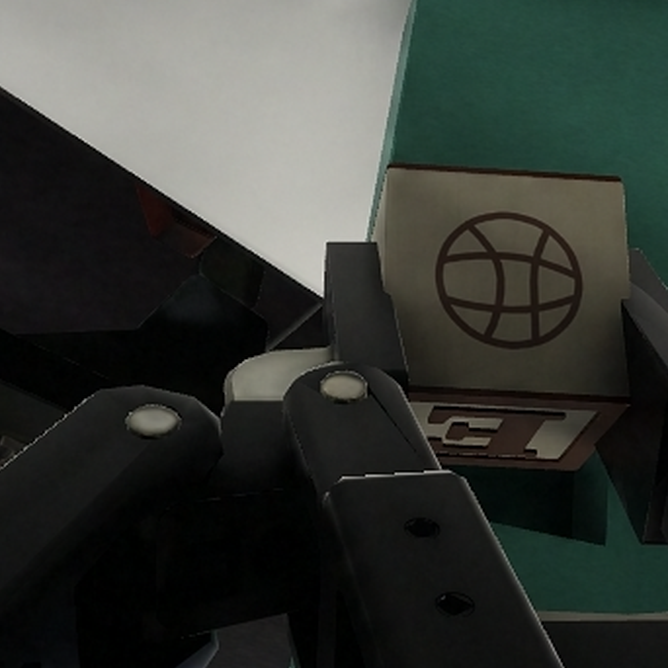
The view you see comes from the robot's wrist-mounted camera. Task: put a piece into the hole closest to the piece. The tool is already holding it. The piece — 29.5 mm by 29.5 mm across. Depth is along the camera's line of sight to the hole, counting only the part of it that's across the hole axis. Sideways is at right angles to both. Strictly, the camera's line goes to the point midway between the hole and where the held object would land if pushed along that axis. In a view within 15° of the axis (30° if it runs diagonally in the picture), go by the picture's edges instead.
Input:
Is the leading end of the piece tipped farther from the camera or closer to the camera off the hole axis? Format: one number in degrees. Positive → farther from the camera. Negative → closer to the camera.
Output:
14
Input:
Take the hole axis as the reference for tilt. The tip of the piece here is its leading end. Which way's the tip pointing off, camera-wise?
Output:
Away from the camera.
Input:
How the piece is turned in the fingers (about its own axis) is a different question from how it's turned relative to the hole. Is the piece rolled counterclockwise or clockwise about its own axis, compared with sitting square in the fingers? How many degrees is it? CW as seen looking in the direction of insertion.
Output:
3° clockwise
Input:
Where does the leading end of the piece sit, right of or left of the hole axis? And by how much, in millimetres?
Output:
8.8 mm left
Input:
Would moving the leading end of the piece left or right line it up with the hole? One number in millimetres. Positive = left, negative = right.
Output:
-8.8
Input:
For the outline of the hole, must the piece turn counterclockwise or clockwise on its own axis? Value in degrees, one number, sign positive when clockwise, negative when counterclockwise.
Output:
8
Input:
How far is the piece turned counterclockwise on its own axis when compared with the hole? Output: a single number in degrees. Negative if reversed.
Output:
8
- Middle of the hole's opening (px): (506, 428)
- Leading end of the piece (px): (468, 361)
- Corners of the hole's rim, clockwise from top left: (415, 321), (611, 363), (606, 546), (389, 500)
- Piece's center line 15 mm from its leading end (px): (487, 322)
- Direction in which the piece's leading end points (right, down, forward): [-0.07, 0.41, 0.91]
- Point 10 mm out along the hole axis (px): (524, 393)
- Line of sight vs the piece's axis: 22°
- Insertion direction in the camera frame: [-0.16, 0.60, 0.79]
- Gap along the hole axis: 12.4 mm
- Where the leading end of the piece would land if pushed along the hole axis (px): (448, 407)
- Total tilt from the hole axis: 14°
